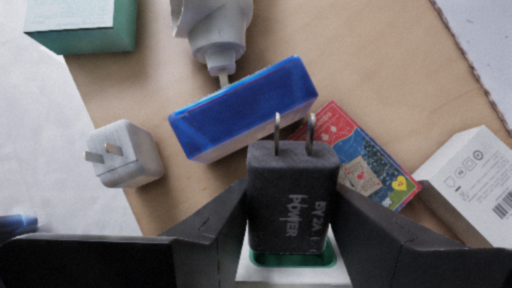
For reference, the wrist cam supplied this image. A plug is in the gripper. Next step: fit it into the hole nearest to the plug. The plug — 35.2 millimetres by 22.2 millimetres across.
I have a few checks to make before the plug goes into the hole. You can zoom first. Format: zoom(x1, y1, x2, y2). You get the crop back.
zoom(130, 28, 390, 288)
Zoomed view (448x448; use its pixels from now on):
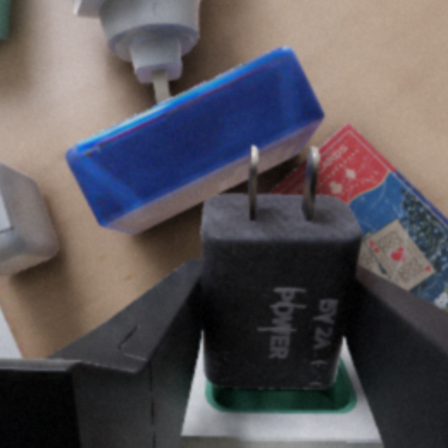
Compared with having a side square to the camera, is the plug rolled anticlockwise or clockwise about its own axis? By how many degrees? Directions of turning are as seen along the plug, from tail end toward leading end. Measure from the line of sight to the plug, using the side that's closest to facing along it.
9 degrees anticlockwise
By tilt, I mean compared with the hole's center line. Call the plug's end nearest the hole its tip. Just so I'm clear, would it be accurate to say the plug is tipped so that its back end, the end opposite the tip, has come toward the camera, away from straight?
Yes
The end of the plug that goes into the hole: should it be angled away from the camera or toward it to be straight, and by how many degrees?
Toward the camera, 8°
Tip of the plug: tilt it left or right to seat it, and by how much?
Right by 2°
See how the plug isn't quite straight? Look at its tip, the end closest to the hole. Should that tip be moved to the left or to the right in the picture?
Right
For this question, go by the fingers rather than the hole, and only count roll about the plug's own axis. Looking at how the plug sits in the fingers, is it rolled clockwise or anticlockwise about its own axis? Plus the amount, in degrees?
1 degree anticlockwise
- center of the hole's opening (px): (277, 376)
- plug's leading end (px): (267, 357)
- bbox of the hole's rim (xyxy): [211, 347, 350, 410]
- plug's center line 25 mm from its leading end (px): (272, 285)
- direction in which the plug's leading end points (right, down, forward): [0.00, 0.89, 0.45]
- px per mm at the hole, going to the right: 3.6
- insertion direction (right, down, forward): [0.01, 0.95, 0.31]
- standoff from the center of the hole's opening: 5 mm
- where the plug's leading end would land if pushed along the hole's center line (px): (266, 372)
